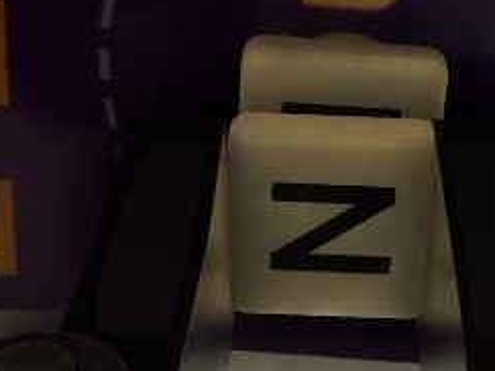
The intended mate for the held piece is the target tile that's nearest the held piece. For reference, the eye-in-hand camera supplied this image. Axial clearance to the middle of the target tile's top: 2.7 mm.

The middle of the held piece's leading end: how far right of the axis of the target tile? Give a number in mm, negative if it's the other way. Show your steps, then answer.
Leading end at [331, 209], target tile at [338, 151]
Gap along the axis ≈ 2.7 mm
Pushed straight on, it lands at [331, 196]
Its miss has a component of 6.8 px left
Scale that way ≈ 10.44 px/mm
Offset = 6.8 / 10.44 = 0.7 mm
Answer: -0.7

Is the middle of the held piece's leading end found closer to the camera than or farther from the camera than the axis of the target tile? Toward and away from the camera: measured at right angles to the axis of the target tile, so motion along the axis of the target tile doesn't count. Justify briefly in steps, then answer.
Leading end at [331, 209], target tile at [338, 151]
Gap along the axis ≈ 2.7 mm
Pushed straight on, it lands at [331, 196]
Its miss has a component of 45.2 px farther from the camera
Scale that way ≈ 9.57 px/mm
Offset = 45.2 / 9.57 = 4.7 mm
Answer: farther

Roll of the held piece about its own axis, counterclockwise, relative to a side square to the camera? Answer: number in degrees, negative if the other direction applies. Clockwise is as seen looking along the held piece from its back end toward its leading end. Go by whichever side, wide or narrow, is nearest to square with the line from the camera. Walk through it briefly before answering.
Across its leading end, its midline runs from [230, 205] to [433, 213]
Square to the camera, that would run from [230, 208] to [433, 210]
So it's rolled about 2° clockwise
Answer: -2

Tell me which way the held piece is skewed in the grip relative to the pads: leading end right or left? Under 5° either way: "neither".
neither

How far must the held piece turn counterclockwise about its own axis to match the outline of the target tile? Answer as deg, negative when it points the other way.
-2

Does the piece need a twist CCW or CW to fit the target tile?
It needs a 2° twist CW.
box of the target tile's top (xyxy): [232, 45, 452, 248]
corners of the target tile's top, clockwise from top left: [240, 45], [452, 61], [428, 248], [232, 235]
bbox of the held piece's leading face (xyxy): [229, 109, 441, 300]
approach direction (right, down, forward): [0.00, -0.46, 0.89]
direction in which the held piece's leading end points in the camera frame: [0.01, -0.47, 0.88]
